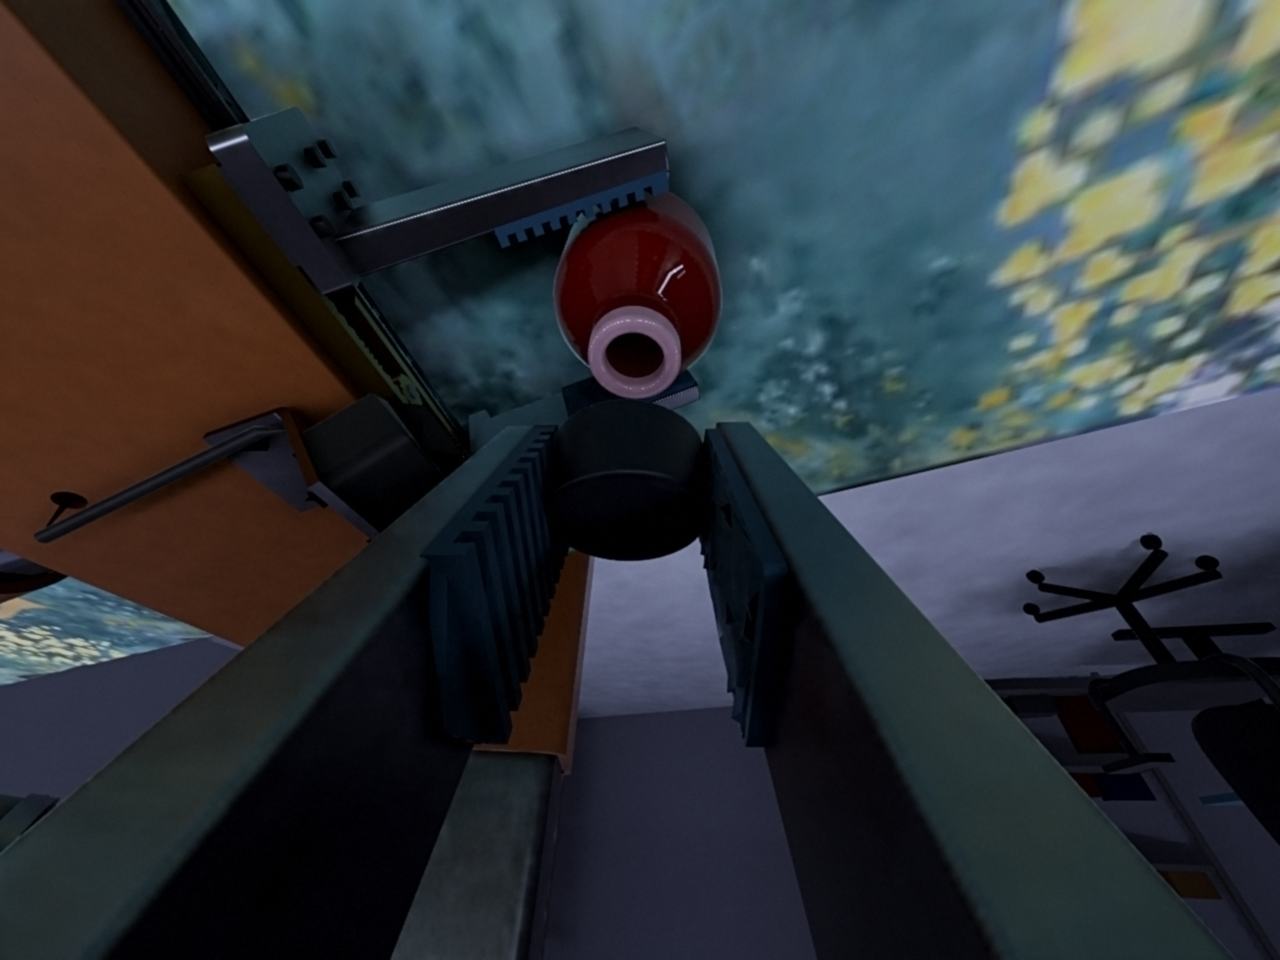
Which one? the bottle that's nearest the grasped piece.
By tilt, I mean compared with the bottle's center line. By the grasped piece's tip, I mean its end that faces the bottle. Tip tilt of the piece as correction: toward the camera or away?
As correction, the tip should be tilted 2° away from the camera.

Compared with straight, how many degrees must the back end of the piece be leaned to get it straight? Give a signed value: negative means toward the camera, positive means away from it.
-2°

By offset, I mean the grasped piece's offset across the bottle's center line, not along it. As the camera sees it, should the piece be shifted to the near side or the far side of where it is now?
the far side

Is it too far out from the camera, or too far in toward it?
Too far in toward the camera, 4 mm.

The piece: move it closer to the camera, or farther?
Farther
